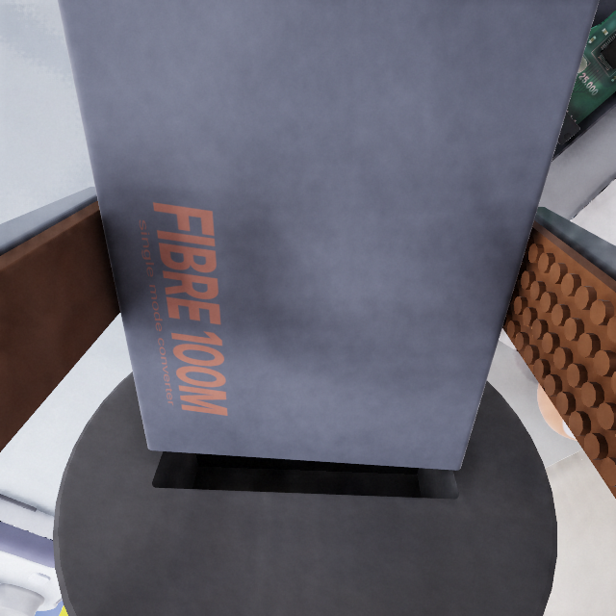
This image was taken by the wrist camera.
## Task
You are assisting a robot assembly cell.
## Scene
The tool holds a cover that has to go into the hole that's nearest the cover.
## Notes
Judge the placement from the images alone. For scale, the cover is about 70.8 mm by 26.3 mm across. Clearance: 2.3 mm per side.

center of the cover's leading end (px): (305, 418)
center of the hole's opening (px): (306, 441)
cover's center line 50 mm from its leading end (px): (314, 225)
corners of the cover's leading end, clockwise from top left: (180, 376), (438, 392), (462, 470), (145, 450)
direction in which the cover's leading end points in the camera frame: [-0.03, 0.87, 0.50]
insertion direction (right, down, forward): [-0.01, 0.82, 0.58]
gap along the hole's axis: 13 mm
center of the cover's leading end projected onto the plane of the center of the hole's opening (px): (305, 450)

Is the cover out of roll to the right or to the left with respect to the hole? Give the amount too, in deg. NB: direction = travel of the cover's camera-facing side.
left, 1 degree

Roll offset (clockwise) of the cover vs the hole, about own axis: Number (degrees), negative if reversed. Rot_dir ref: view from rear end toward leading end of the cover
1

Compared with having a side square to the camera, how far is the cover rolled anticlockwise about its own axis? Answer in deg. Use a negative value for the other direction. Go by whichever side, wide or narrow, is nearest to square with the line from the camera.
-1

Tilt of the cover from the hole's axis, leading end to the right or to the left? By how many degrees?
left, 1 degree

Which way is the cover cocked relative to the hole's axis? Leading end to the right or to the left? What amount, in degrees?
left, 1 degree

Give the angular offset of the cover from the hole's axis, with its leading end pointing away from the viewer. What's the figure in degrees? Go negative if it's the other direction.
-5

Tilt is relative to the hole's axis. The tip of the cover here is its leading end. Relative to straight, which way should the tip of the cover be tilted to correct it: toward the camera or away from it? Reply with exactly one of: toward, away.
away

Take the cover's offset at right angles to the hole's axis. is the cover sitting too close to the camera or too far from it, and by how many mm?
too close to the camera, 3 mm

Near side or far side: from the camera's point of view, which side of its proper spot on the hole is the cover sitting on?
Near side
